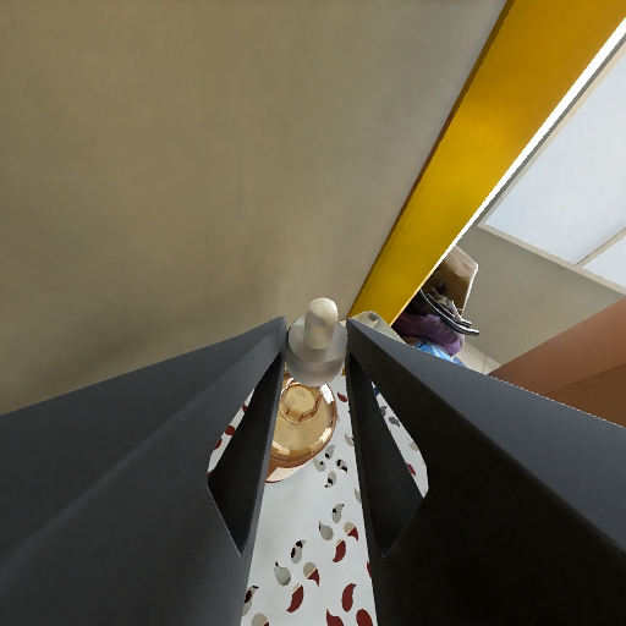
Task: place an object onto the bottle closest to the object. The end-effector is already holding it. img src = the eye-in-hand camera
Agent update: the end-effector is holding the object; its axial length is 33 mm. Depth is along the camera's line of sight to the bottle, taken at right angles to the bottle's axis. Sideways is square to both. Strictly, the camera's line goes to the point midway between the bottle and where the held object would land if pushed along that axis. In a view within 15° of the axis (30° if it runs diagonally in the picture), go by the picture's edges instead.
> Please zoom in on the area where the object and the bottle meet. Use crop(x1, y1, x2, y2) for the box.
crop(250, 280, 420, 450)
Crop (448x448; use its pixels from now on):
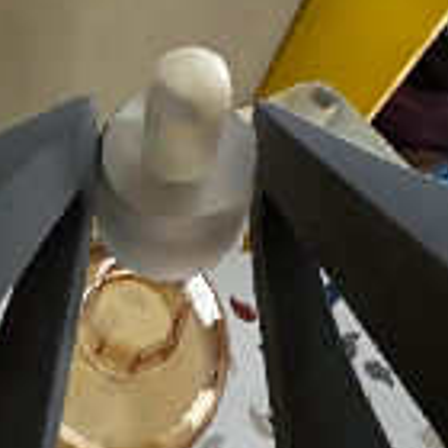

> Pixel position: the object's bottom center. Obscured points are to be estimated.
(169, 206)

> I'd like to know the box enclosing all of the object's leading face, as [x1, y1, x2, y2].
[94, 144, 243, 281]

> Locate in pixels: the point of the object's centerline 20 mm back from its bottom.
(172, 137)

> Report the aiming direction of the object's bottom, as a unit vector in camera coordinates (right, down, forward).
[-0.02, 0.64, 0.77]

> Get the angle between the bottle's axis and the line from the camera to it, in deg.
23

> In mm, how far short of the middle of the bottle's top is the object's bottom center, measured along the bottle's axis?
22.4 mm

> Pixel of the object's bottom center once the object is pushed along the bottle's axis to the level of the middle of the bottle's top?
(144, 265)

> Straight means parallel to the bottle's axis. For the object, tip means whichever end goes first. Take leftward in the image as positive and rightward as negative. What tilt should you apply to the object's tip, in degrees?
9°

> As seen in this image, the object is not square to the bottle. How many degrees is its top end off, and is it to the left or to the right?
9 degrees, to the left

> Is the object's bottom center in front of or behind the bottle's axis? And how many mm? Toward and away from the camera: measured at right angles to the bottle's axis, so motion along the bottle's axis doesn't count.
6.2 mm behind

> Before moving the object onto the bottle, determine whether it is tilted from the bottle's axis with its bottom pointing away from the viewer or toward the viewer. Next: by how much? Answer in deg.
7° away

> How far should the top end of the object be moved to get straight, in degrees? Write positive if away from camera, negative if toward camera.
+7°
